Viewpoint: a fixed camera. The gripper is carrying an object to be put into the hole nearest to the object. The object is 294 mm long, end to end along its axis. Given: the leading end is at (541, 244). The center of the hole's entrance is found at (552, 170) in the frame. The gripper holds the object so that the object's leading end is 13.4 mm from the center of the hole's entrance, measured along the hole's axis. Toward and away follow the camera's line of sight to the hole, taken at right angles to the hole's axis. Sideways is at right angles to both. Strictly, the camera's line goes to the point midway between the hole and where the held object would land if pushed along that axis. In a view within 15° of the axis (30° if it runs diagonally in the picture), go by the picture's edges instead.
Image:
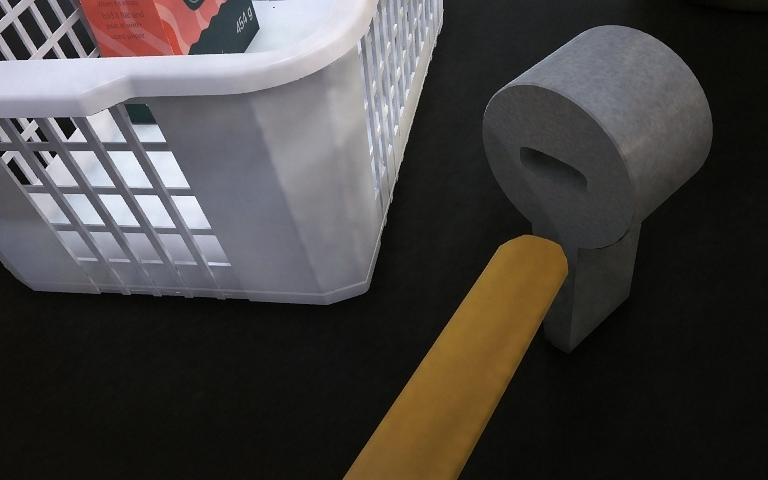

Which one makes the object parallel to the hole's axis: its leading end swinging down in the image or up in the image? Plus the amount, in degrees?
Down, 15°

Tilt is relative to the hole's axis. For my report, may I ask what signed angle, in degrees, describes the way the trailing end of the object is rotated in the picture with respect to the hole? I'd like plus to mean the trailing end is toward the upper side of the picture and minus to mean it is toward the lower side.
-15°

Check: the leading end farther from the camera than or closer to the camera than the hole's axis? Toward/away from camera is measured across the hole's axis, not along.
Farther

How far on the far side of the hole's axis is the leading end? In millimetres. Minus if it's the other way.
+7

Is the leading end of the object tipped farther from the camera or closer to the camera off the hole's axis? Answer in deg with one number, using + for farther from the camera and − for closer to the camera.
+7

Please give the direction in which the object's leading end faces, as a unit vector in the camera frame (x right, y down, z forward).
[0.52, -0.68, 0.51]

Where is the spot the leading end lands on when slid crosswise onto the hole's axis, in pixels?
(519, 196)

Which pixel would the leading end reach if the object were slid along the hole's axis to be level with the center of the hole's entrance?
(573, 218)
